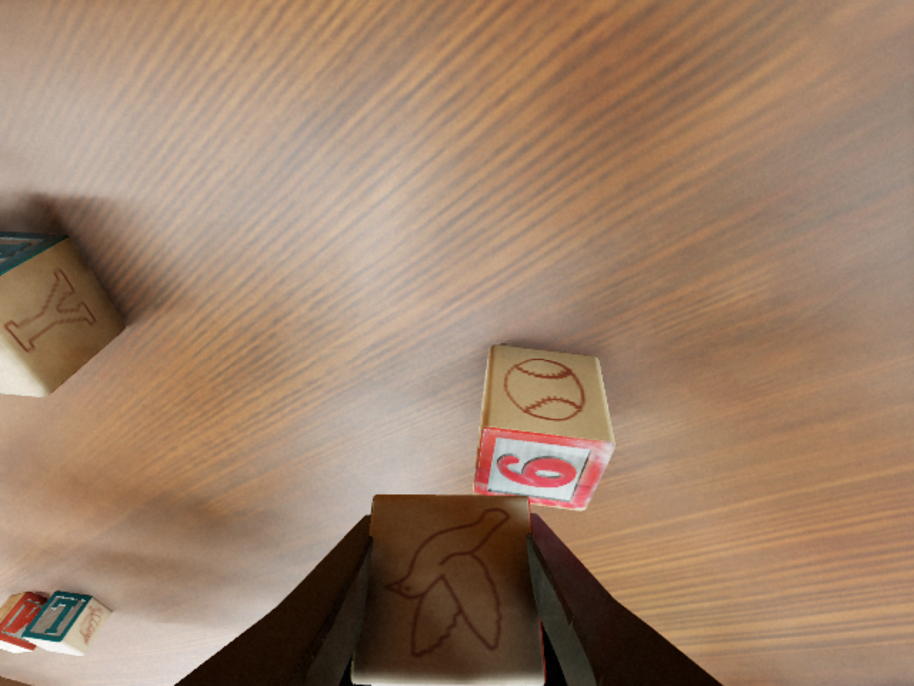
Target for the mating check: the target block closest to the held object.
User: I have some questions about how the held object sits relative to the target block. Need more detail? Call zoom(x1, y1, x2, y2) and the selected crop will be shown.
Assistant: zoom(230, 236, 680, 686)
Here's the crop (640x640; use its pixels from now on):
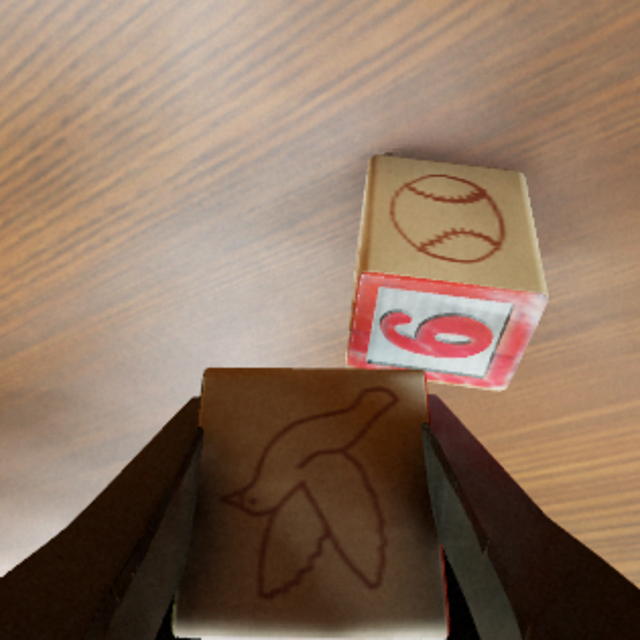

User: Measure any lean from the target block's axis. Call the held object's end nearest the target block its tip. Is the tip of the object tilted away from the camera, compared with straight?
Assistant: No

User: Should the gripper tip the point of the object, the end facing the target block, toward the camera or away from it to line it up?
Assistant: Away from it

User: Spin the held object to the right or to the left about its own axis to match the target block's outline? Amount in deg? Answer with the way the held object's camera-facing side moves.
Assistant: 2 deg right

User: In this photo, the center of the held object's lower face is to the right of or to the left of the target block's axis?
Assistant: left

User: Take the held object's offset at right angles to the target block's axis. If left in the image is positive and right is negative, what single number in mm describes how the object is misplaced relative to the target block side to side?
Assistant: +19 mm

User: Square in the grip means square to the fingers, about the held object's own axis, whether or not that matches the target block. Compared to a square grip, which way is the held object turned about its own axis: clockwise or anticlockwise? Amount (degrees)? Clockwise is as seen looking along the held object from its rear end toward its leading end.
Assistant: 0 deg

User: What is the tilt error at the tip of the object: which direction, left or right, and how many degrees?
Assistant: Left, 6°

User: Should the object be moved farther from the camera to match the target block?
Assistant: Yes

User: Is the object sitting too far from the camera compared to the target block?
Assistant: No

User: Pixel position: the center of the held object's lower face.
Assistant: [315, 396]

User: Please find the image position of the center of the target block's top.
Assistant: [438, 337]

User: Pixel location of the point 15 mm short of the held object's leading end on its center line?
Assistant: [313, 506]

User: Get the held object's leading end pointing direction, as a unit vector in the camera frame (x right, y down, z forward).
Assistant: [0.01, -0.79, 0.61]

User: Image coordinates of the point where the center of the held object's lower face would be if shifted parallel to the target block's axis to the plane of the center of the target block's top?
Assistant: [325, 324]

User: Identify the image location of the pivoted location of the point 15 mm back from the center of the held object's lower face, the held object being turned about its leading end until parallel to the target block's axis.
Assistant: [301, 499]
